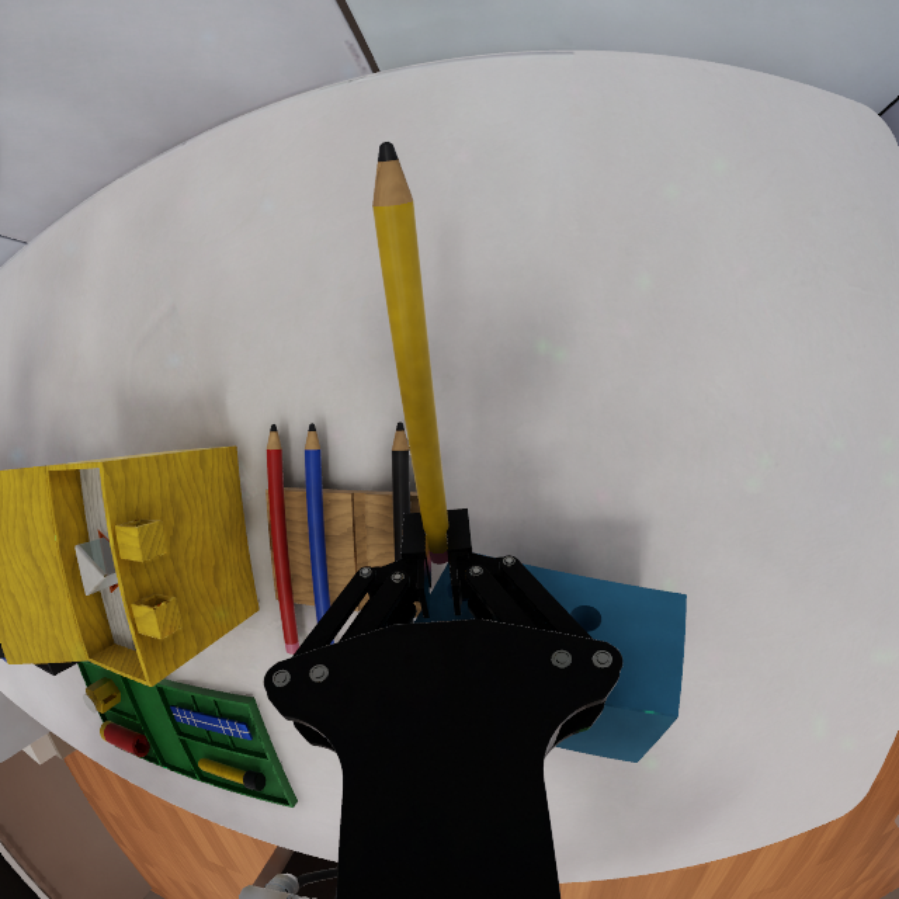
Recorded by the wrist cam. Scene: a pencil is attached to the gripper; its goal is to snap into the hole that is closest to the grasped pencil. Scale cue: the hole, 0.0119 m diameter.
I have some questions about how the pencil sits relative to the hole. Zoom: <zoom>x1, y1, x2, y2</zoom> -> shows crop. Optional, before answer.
<zoom>380, 480, 530, 630</zoom>
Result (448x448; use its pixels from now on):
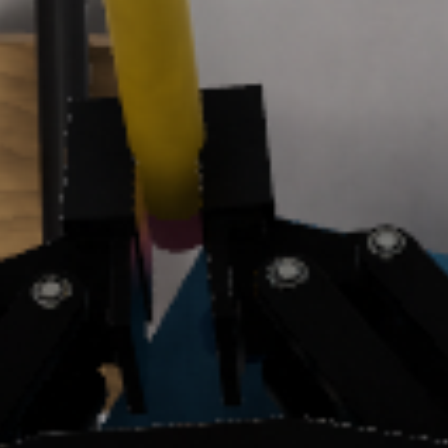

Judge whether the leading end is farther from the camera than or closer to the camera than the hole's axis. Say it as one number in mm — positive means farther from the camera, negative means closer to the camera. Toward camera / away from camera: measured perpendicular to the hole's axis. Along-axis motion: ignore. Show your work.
Leading end at [179, 226], hole at [244, 327]
Gap along the axis ≈ 16.9 mm
Pushed straight in, it lands at [192, 315]
Its miss has a component of 18.8 px farther from the camera
Scale that way ≈ 5.96 px/mm
Offset = 18.8 / 5.96 = 3.2 mm
=> 3.2

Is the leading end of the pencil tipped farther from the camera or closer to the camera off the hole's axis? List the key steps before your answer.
Leading end at [179, 226]
30 mm back along its center line: [155, 59]
If it were straight, that would be at [153, 31]
The difference has a component of 25.2 px closer to the camera
At about 5.95 px/mm, that's 25.2 / 5.95 = 4.2 mm
Its rear end leans asin(4.2 / 30) = 8° that way, so its leading end points farther from the camera
=> Farther
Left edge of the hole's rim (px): [198, 333]
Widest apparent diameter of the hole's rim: 93 px
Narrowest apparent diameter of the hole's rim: 71 px
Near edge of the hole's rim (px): [249, 364]
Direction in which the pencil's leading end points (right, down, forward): [0.07, 0.75, 0.65]
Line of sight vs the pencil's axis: 35°
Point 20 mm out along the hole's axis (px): [234, 221]
